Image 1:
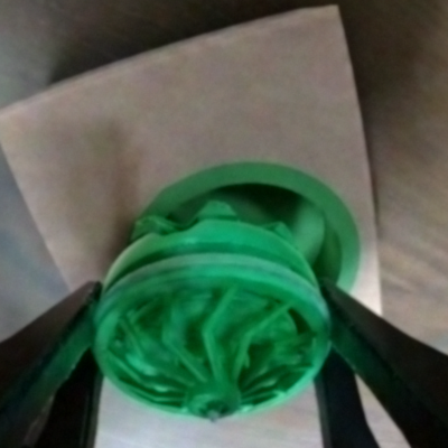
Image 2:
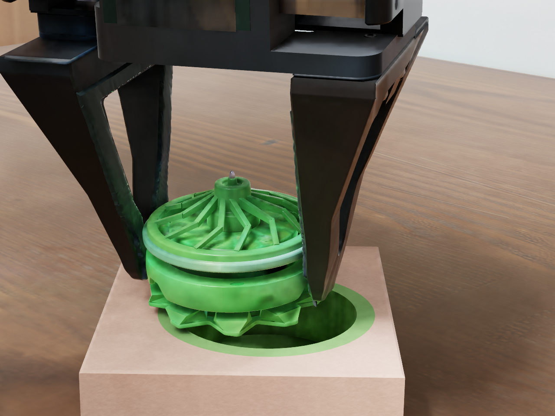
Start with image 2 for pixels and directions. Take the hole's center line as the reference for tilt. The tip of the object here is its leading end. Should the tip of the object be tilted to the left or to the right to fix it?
The tip should be tilted to the left.
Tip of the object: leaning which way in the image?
Right
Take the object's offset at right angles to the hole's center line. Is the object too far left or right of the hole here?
left
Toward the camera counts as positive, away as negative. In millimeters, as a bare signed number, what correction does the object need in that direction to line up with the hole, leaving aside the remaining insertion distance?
2.4
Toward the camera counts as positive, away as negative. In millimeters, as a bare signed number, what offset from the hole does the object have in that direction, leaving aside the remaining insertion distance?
-2.4
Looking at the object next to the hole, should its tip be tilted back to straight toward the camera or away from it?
Its tip should be tilted back toward the camera.
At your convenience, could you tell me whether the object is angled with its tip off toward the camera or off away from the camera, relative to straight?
Away
